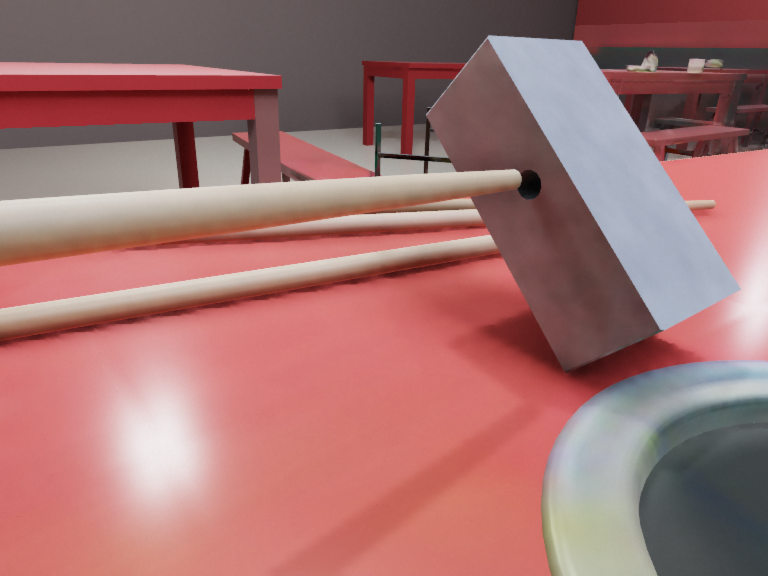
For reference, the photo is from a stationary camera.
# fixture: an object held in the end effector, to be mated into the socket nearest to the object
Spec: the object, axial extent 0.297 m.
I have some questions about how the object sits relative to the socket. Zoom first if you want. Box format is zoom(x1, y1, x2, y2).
zoom(390, 90, 570, 270)
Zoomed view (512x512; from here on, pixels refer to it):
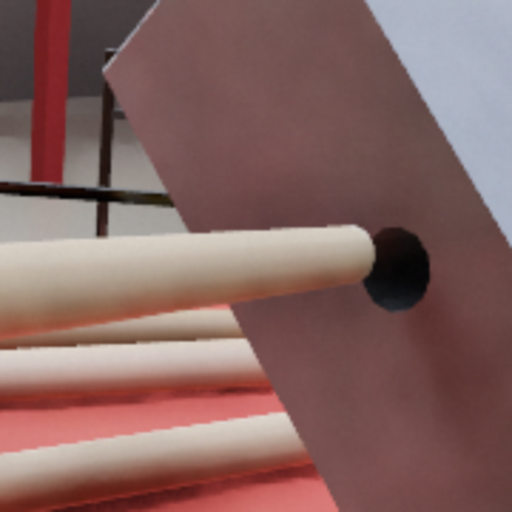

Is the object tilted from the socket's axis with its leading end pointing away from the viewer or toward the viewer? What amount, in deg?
away, 5 deg

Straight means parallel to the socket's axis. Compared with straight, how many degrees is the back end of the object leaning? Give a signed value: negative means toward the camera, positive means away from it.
-5°

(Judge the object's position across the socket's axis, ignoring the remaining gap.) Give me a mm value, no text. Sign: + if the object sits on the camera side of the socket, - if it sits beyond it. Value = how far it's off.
1.1

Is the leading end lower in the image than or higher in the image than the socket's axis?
higher

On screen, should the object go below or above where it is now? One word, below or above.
below

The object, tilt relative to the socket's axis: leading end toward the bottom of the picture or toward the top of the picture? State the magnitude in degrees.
down, 2 deg

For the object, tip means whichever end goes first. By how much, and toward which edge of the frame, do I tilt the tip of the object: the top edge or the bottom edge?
2° toward the top edge

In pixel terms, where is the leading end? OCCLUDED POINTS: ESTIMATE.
(354, 254)

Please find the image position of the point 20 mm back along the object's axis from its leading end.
(178, 273)

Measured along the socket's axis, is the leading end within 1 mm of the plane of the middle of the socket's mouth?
no

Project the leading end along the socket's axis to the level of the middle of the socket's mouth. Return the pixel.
(404, 246)
